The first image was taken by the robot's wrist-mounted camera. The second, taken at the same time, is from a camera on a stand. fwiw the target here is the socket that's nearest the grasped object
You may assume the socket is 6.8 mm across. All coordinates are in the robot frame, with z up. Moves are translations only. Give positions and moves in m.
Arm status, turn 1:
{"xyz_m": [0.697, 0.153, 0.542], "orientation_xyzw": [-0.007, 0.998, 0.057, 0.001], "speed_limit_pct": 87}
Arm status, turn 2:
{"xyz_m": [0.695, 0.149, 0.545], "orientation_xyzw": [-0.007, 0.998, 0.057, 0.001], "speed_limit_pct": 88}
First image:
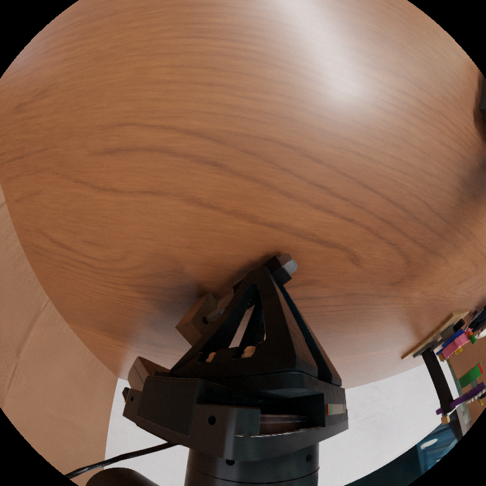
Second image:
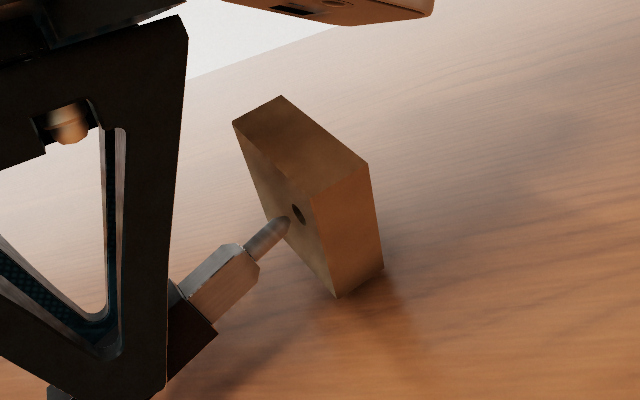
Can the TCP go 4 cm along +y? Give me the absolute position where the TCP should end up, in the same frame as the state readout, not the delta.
[0.695, 0.189, 0.545]
